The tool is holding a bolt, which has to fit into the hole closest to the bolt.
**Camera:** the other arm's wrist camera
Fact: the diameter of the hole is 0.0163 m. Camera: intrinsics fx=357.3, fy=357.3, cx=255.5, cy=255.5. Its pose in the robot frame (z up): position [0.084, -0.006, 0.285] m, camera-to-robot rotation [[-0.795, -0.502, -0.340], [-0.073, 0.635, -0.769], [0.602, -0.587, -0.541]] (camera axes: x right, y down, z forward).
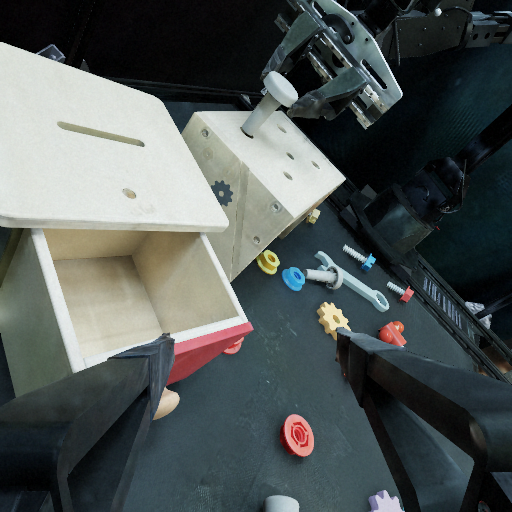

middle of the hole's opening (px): (246, 132)
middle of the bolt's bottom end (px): (247, 130)
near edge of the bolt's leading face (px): (245, 132)
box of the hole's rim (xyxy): [240, 126, 253, 138]
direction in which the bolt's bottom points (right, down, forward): [-0.61, 0.52, 0.59]
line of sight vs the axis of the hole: 70.5 degrees
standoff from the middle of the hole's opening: 2.6 mm
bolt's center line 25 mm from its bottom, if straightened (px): (263, 109)
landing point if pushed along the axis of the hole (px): (245, 132)
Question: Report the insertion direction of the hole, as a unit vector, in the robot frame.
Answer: [0.00, 0.00, -1.00]
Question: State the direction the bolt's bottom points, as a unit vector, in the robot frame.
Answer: [0.02, -0.08, -1.00]
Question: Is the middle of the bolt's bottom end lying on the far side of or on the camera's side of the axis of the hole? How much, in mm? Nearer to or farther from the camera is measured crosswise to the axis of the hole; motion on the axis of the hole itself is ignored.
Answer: Can't tell exactly from this view: somewhere between 4.0 mm to the camera's side and 8.0 mm to the far side. I'd look again from closer, or from another side.
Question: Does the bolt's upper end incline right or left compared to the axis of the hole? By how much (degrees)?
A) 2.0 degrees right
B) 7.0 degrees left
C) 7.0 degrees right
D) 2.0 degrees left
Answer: A
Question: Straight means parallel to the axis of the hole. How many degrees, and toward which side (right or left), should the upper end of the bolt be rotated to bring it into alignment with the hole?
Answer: 2.0° to the left
